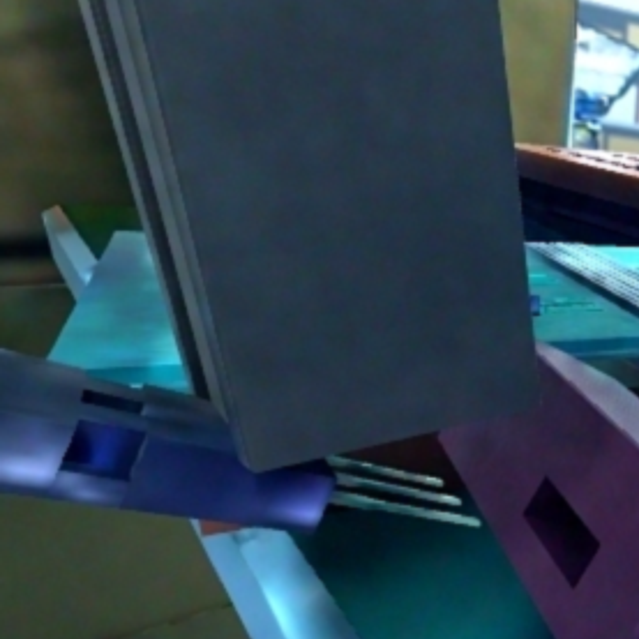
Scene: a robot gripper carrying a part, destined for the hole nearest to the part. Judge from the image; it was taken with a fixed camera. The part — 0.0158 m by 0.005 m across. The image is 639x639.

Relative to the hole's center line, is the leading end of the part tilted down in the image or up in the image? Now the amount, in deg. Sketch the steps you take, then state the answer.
Leading end at [458, 501]
30 mm back along its center line: [71, 425]
If it were straight, that would be at [85, 396]
The difference has a component of 32.7 px down in the image
At about 14.41 px/mm, that's 32.7 / 14.41 = 2.3 mm
Its rear end leans asin(2.3 / 30) = 4° that way, so its leading end points up in the image
So: Up, 4 degrees
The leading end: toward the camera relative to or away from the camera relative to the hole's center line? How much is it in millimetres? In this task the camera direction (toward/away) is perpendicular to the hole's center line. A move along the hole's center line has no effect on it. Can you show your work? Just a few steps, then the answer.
Leading end at [458, 501], hole at [558, 528]
Gap along the axis ≈ 13.0 mm
Pushed straight in, it lands at [559, 530]
Its miss has a component of 1.0 px toward the camera
Scale that way ≈ 4.74 px/mm
Offset = 1.0 / 4.74 = 0.2 mm
So: Toward, 0.2 mm
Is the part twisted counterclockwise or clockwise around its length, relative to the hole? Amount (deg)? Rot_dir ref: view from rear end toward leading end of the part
Counterclockwise, 7 degrees
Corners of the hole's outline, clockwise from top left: [546, 475], [601, 544], [573, 590], [522, 514]
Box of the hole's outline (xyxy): [522, 475, 601, 590]
